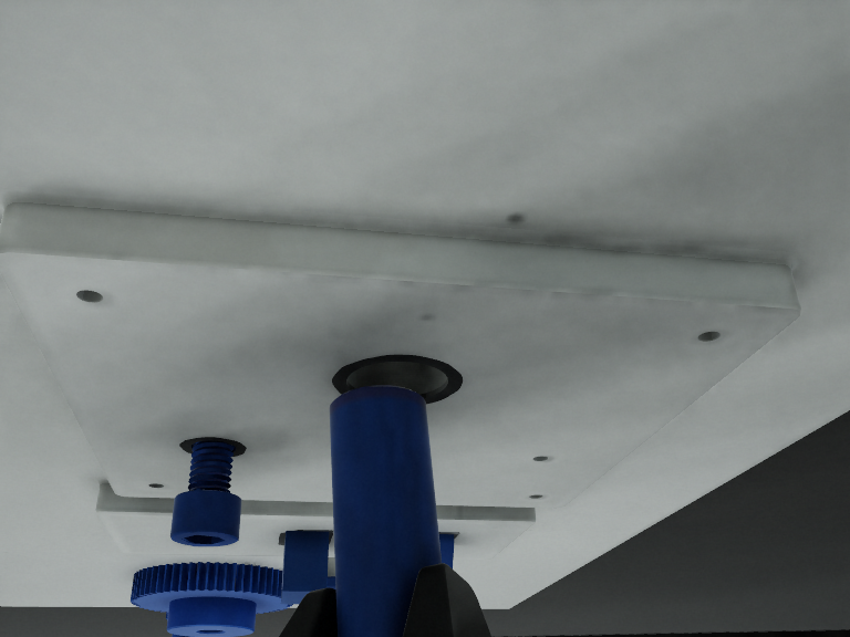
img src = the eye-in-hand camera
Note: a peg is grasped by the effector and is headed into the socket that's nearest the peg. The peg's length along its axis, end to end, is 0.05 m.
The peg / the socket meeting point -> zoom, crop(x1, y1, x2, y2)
crop(210, 257, 590, 637)
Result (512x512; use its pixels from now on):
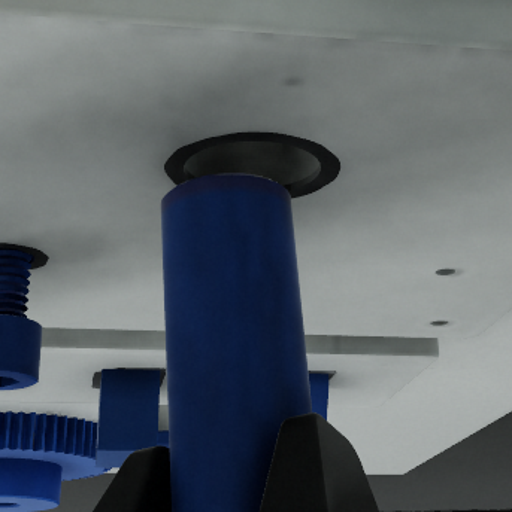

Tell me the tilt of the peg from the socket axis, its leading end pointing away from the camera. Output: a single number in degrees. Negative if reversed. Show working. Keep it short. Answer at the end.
If it were straight, the peg would be seen about 68° from end-on
It's seen about 65° from end-on
Its tail end leans 68 - 65 = 3° toward the camera, so its leading end points away from the camera
Final answer: 3

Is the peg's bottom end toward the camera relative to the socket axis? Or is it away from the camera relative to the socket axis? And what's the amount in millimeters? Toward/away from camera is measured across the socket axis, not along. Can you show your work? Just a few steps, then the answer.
Leading end at (225, 199), socket at (252, 169)
Gap along the axis ≈ 4.0 mm
Pushed straight in, it lands at (225, 169)
Its miss has a component of 0.3 px toward the camera
Scale that way ≈ 3.14 px/mm
Offset = 0.3 / 3.14 = 0.1 mm
Final answer: Toward, 0.1 mm

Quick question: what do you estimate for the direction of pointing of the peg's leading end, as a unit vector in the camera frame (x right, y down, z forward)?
[-0.08, -0.86, 0.51]

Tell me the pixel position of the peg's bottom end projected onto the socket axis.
(252, 199)
